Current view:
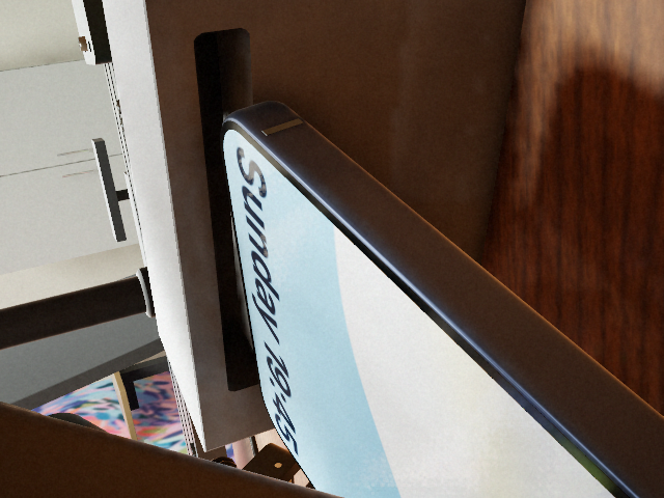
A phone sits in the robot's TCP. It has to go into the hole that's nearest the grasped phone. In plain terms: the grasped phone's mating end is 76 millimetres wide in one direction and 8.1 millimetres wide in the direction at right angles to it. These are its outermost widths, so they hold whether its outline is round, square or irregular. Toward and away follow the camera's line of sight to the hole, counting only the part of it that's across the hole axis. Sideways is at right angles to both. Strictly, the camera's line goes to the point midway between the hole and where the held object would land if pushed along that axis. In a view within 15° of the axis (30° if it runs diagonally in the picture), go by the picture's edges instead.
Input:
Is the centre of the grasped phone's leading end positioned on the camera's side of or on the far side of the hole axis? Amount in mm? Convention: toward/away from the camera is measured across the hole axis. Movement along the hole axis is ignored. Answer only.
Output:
Far side, 6.0 mm
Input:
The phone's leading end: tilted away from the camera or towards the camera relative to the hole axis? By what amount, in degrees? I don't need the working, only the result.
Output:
Towards, 4°
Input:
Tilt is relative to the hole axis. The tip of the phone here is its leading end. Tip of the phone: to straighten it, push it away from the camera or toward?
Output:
Away
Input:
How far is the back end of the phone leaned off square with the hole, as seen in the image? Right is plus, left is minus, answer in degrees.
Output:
6°
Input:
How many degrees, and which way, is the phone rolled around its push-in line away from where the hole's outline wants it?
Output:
5° counterclockwise.
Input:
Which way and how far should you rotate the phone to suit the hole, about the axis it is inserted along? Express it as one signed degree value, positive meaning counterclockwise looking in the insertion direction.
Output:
-5°
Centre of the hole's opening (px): (237, 239)
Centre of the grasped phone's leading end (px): (260, 274)
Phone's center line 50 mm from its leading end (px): (428, 478)
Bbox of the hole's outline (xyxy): [192, 26, 267, 393]
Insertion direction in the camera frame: [-0.42, -0.54, 0.73]
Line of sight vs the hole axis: 38°
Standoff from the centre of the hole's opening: 4.6 mm
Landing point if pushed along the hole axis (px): (251, 260)
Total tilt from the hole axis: 7°
